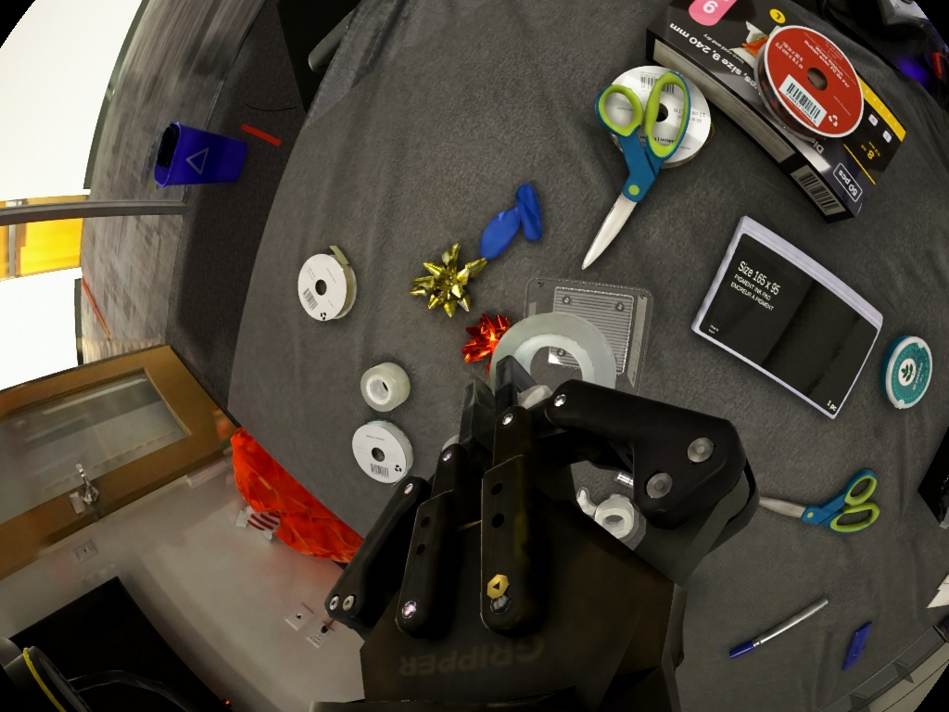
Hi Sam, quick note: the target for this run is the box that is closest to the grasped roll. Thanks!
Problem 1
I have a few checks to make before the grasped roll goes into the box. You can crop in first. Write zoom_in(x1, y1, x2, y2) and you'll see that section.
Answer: zoom_in(460, 190, 730, 460)
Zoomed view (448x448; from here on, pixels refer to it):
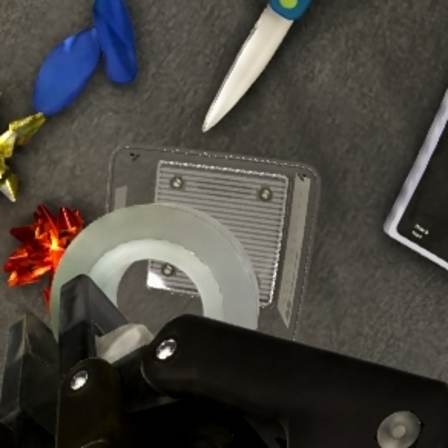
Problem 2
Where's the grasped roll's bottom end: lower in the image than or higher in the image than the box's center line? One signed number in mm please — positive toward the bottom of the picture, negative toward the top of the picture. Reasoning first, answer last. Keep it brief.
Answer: Leading end at (163, 300), box at (204, 259)
Gap along the axis ≈ 128.4 mm
Pushed straight in, it lands at (205, 228)
Its miss has a component of 31.3 px toward the top of the picture
Scale that way ≈ 2.12 px/mm
Offset = 31.3 / 2.12 = 14.8 mm
Final answer: -14.8
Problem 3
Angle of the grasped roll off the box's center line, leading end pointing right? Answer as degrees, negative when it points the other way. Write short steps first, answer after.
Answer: Leading end at (163, 300)
10 mm back along its center line: (156, 306)
If it were straight, that would be at (157, 310)
The difference has a component of 0.6 px left
At about 3.79 px/mm, that's 0.6 / 3.79 = 0.2 mm
Its rear end leans asin(0.2 / 10) = 1° that way, so its leading end points right
Final answer: 1
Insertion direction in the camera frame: [0.36, -0.22, 0.91]
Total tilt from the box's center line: 6°
